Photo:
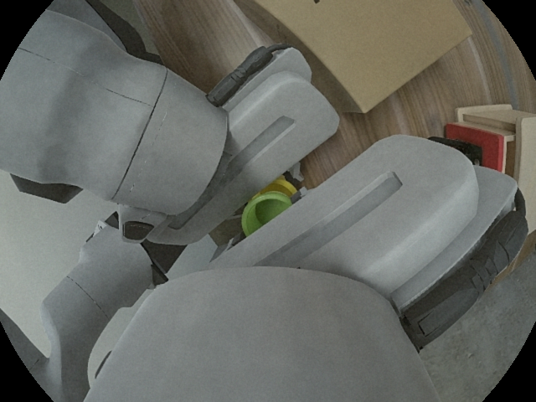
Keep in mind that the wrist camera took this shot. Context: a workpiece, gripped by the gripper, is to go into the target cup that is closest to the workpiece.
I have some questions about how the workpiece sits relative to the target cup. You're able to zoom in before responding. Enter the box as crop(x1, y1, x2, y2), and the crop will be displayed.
crop(210, 160, 310, 260)
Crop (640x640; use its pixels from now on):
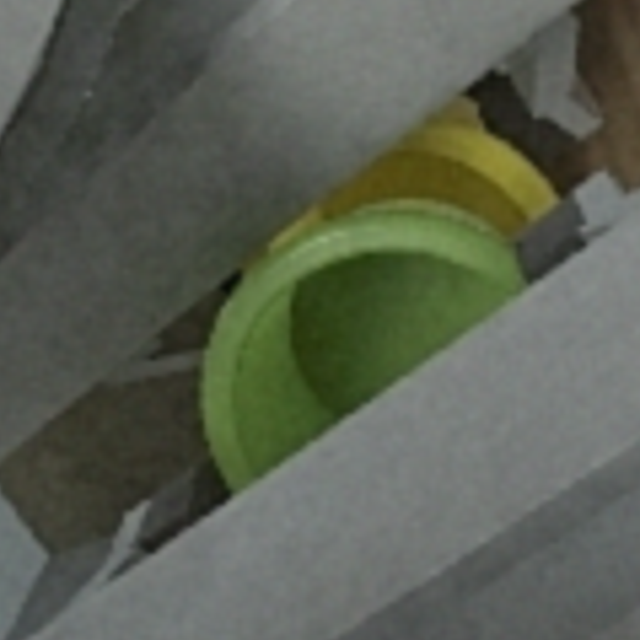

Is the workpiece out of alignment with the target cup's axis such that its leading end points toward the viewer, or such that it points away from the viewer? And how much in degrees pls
11.1° away

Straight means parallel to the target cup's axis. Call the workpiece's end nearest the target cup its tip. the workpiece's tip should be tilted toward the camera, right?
yes

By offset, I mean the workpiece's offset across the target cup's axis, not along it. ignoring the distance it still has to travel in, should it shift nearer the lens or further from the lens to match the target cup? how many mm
nearer the lens, 2.1 mm

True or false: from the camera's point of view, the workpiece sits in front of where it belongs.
False
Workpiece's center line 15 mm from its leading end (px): (405, 355)
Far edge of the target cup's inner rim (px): (377, 398)
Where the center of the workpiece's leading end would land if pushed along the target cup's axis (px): (417, 297)
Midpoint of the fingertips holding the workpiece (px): (395, 388)
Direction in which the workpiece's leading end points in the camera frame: [0.08, -0.25, 0.97]
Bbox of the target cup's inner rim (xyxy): [270, 151, 546, 402]
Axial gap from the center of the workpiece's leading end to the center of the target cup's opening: 9.5 mm
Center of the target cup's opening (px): (406, 282)
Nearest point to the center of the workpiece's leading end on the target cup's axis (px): (399, 309)
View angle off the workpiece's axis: 17.2°
